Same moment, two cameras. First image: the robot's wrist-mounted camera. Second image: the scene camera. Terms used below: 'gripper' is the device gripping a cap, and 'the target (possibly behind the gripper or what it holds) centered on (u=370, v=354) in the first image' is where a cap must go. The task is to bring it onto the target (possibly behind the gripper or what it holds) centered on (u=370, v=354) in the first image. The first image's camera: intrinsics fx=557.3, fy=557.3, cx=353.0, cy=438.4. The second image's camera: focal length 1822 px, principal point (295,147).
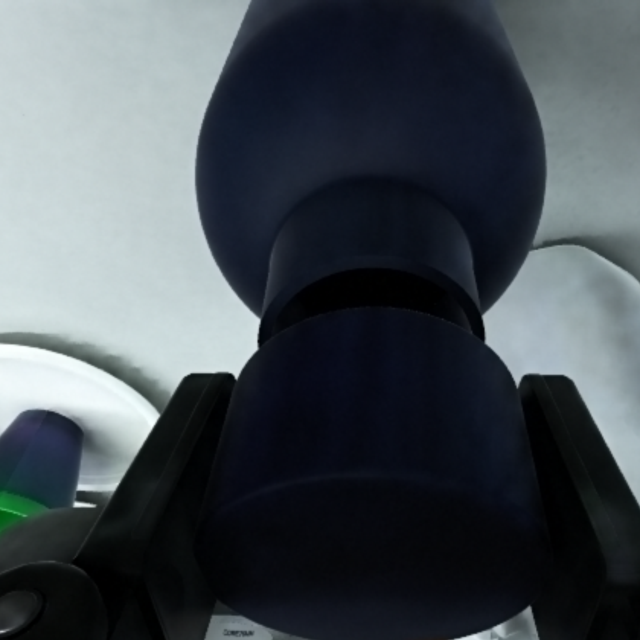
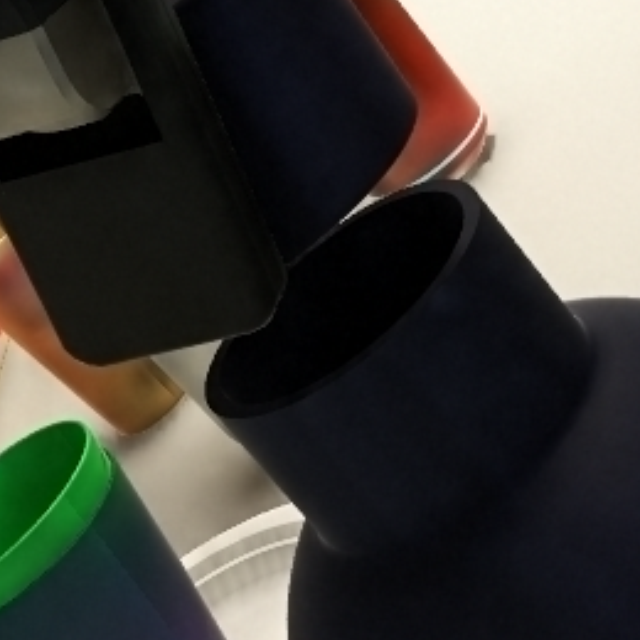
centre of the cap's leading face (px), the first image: (373,422)
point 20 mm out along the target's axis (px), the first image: (371,453)
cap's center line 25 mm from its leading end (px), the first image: (370,573)
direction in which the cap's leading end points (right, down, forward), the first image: [0.04, -0.75, 0.66]
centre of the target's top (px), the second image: (337,293)
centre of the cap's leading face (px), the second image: (249,213)
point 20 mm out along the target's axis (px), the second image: (220,153)
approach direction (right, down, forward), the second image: [0.61, 0.74, 0.28]
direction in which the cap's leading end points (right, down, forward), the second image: [0.55, 0.78, 0.28]
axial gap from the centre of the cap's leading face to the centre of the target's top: 13 mm
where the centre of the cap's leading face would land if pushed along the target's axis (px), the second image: (324,302)
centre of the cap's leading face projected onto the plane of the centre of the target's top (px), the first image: (373,361)
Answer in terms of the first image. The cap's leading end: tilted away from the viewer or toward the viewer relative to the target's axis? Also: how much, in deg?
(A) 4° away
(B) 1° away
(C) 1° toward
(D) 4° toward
A
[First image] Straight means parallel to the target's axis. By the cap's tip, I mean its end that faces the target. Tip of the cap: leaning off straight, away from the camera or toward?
Away
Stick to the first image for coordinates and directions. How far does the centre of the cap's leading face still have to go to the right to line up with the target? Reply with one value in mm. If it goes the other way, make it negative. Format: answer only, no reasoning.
0
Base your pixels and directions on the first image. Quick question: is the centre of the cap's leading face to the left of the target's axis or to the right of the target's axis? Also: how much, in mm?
0 mm
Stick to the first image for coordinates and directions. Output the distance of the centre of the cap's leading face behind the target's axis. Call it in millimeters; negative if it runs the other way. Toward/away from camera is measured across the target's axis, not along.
2
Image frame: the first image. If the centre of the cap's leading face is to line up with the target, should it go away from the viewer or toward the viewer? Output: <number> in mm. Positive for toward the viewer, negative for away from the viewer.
2
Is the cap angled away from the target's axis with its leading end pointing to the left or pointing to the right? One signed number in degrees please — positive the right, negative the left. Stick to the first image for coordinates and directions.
1
